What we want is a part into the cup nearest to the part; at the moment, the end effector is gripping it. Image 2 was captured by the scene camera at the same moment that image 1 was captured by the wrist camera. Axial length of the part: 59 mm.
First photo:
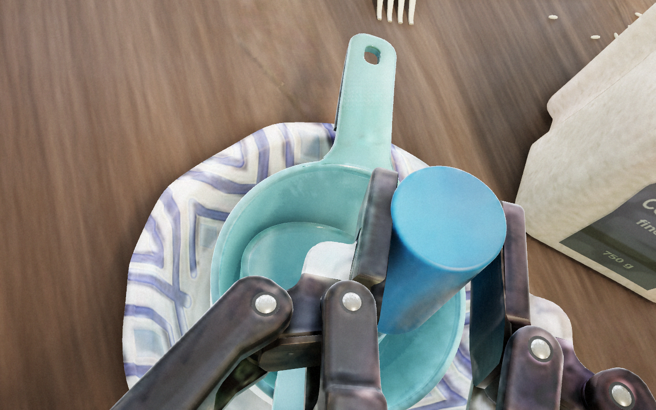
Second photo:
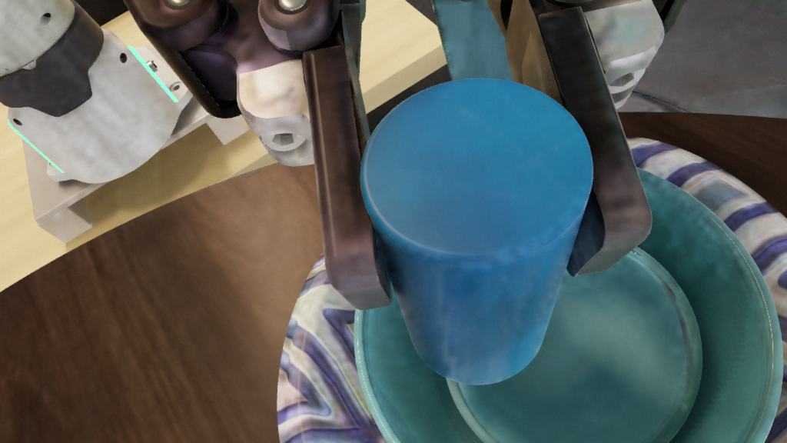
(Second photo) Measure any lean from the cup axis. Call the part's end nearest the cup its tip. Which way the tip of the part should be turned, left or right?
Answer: It should be turned to the right.

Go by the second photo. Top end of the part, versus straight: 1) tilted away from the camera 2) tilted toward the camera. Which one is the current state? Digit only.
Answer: 2

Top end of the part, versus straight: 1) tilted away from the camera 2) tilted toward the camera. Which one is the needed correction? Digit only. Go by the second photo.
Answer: 1

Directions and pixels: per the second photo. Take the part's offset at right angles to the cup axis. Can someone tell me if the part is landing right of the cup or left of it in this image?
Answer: It's landing left of it.

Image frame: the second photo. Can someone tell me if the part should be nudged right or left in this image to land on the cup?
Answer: It should be nudged right.

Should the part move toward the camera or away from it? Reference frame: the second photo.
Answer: away
